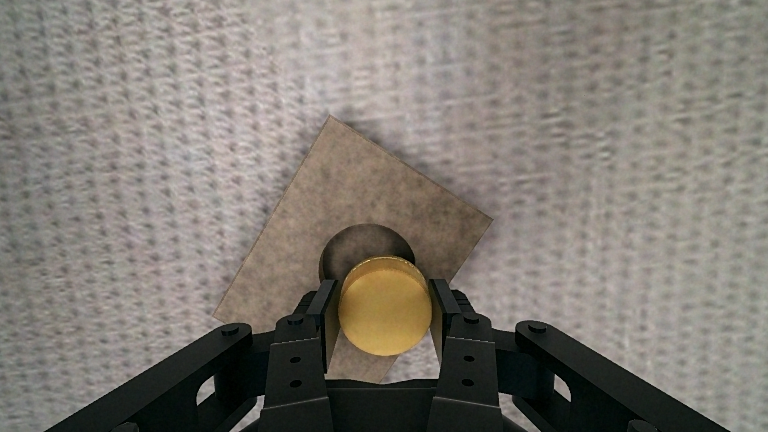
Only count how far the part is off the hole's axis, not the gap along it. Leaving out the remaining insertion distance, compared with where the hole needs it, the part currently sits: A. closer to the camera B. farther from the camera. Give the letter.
B
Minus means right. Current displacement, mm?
-8.3 mm
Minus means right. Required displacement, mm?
8.3 mm
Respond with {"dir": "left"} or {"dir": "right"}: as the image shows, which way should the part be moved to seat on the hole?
{"dir": "left"}
